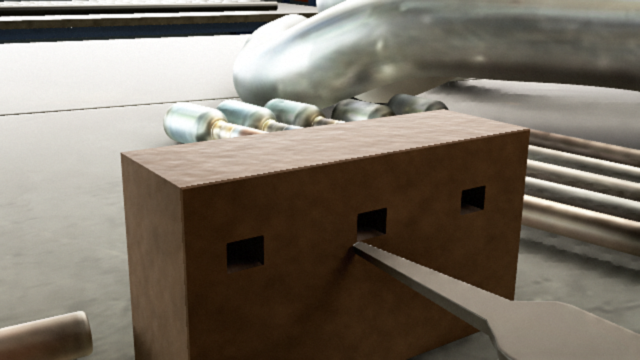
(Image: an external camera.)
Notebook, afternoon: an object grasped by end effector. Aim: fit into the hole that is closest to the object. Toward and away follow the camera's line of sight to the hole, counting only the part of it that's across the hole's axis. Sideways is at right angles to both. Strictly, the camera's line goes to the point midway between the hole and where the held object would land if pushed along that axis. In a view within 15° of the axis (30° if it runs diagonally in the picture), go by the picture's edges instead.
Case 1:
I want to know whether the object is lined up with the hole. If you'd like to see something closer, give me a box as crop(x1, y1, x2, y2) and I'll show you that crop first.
crop(280, 150, 430, 300)
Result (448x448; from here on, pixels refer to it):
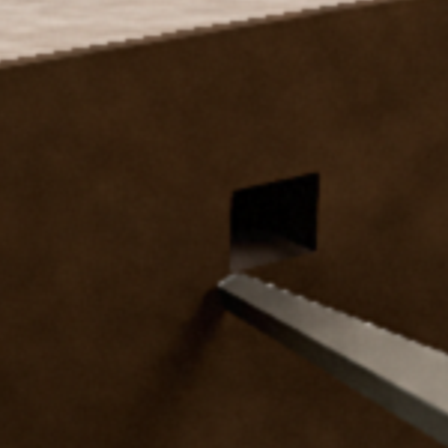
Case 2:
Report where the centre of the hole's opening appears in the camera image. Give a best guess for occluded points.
(274, 222)
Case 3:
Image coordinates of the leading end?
(226, 288)
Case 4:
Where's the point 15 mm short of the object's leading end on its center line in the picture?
(336, 342)
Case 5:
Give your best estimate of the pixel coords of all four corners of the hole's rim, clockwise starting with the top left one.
(231, 191), (319, 171), (316, 251), (229, 273)
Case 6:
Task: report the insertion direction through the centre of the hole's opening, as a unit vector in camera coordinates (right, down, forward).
[-0.57, -0.24, 0.79]
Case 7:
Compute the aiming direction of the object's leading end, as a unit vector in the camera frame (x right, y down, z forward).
[-0.58, -0.23, 0.78]
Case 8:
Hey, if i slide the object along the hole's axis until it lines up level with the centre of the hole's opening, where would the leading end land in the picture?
(222, 286)
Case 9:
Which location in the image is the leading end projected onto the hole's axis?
(278, 223)
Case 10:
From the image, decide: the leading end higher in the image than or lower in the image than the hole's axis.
Lower
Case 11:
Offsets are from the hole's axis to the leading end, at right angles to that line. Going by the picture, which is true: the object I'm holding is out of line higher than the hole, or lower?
lower
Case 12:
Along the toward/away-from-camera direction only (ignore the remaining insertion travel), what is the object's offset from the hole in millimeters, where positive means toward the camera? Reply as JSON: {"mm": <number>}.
{"mm": 2}
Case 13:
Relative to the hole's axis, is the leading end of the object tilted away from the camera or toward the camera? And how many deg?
0.5° toward
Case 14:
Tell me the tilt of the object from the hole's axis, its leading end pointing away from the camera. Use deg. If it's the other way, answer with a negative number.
-0.5
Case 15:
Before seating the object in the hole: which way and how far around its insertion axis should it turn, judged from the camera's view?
clockwise 17.3°
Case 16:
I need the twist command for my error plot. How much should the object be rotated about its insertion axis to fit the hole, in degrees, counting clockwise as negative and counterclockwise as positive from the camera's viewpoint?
-17.3°
